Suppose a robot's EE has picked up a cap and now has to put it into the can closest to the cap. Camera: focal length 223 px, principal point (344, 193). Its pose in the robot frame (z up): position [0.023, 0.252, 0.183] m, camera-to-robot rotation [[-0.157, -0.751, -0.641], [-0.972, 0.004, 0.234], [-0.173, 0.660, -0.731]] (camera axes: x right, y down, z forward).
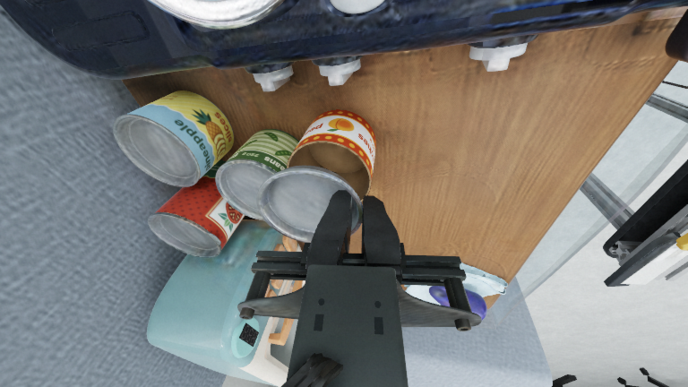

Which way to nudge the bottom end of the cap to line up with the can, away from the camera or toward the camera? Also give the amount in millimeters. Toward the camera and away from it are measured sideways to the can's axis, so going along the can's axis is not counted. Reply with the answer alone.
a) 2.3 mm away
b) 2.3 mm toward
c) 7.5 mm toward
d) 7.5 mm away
a
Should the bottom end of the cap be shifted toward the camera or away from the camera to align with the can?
Away
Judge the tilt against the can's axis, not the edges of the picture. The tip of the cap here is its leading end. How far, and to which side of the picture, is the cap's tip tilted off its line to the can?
5° to the left
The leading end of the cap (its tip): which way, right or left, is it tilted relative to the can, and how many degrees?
Left, 5°
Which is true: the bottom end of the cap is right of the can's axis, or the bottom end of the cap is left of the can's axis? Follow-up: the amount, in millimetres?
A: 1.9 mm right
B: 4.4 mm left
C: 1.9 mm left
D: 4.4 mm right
B
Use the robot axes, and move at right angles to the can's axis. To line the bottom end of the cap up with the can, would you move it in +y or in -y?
-y
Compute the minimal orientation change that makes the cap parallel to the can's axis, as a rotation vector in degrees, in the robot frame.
[-5, 1, 0]
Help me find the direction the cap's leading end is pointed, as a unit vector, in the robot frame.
[0.02, 0.09, -1.00]
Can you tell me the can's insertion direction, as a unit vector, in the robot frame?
[0.00, 0.00, -1.00]
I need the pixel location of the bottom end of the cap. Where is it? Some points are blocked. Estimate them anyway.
(312, 202)
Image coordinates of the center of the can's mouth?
(328, 179)
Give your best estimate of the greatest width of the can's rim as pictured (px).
83 px
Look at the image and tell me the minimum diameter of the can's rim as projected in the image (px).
63 px
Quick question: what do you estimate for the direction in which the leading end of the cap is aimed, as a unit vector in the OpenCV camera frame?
[0.09, -0.68, 0.73]
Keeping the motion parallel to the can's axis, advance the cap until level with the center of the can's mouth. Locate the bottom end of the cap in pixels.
(323, 175)
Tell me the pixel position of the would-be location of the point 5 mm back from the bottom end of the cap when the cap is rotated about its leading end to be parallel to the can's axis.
(310, 208)
